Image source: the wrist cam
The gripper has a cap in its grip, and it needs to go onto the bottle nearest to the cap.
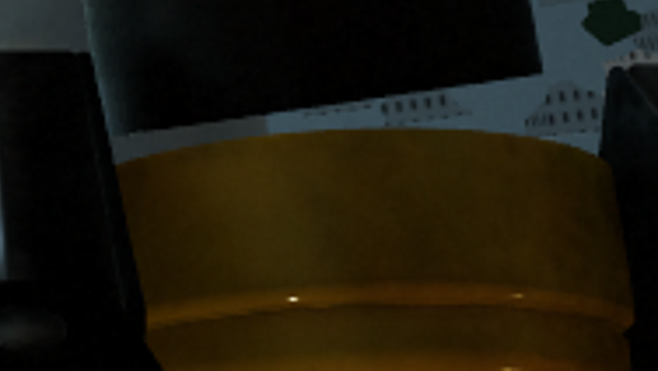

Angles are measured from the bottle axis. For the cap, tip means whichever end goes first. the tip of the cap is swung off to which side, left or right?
right
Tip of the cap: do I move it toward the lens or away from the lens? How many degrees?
Toward the lens, 15.1°
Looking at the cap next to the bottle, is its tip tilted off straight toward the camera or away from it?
Its tip is tilted off away from the camera.
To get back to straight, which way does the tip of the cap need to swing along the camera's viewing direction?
Toward the camera
